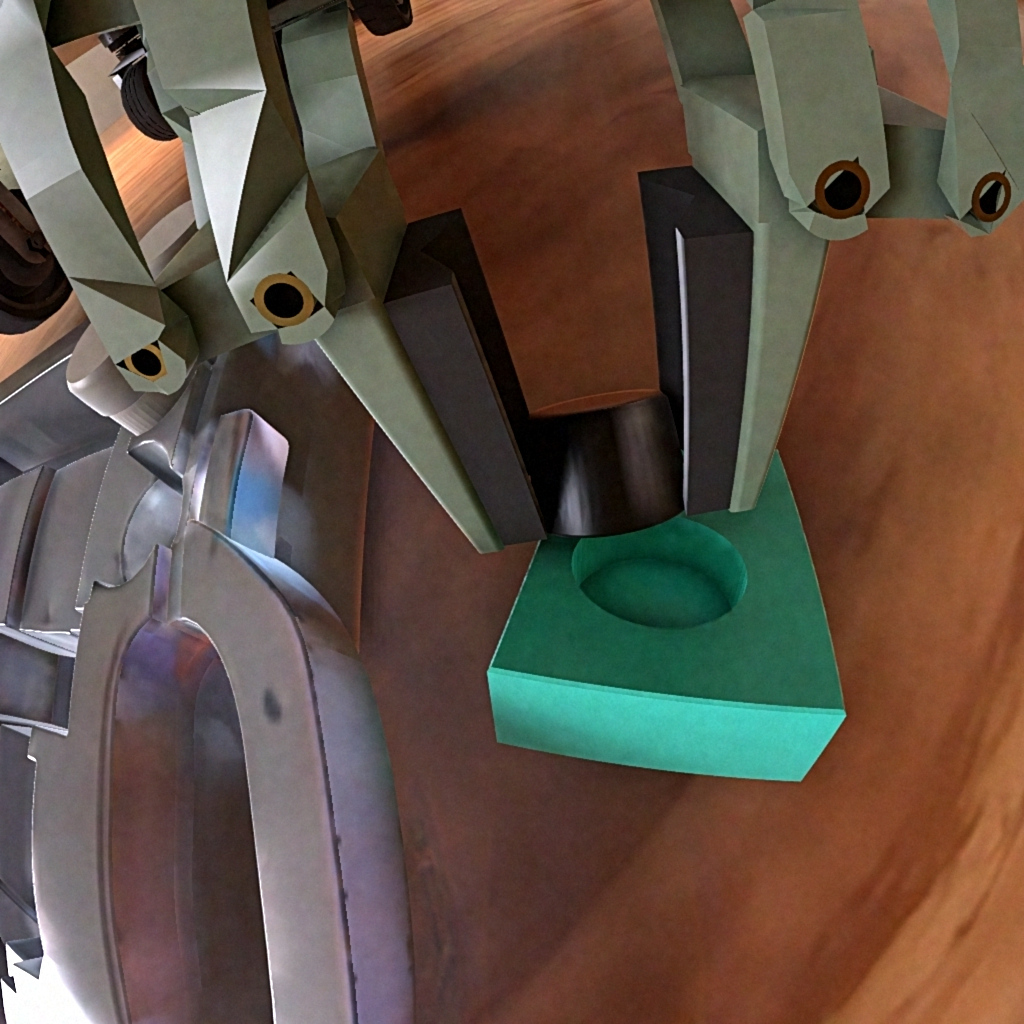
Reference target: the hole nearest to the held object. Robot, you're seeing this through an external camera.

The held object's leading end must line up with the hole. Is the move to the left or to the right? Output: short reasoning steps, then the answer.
Leading end at [613, 507], hole at [660, 563]
Gap along the axis ≈ 7.1 mm
Pushed straight in, it lands at [611, 538]
Its miss has a component of 51.6 px to the left
Scale that way ≈ 5.39 px/mm
Offset = 51.6 / 5.39 = 9.6 mm
So: right
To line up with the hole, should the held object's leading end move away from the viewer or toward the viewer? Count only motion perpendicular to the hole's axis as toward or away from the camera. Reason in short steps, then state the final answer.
Leading end at [613, 507], hole at [660, 563]
Gap along the axis ≈ 7.1 mm
Pushed straight in, it lands at [611, 538]
Its miss has a component of 19.6 px away from the viewer
Scale that way ≈ 3.32 px/mm
Offset = 19.6 / 3.32 = 5.9 mm
So: toward
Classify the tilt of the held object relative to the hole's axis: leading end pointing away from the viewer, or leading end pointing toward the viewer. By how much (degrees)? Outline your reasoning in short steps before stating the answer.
If it were straight, the held object would be seen about 57° from end-on
It's seen about 72° from end-on
Its back end leans 72 - 57 = 15° away from the viewer, so its leading end points toward the viewer
So: toward, 15 deg
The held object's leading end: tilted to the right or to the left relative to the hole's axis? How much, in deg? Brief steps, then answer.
Leading end at [613, 507]
10 mm back along its center line: [604, 454]
If it were straight, that would be at [615, 459]
The difference has a component of 12.9 px to the left
At about 5.7 px/mm, that's 12.9 / 5.7 = 2.3 mm
Its back end leans asin(2.3 / 10) = 13° that way, so its leading end points to the right
So: right, 13 deg
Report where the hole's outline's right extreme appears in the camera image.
[746, 572]
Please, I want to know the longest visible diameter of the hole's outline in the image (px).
177 px
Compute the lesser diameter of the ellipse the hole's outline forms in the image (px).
112 px
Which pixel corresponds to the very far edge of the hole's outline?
[662, 514]
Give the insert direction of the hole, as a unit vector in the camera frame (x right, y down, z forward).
[0.05, 0.83, 0.55]
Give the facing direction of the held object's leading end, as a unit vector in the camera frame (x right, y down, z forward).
[0.21, 0.93, 0.29]
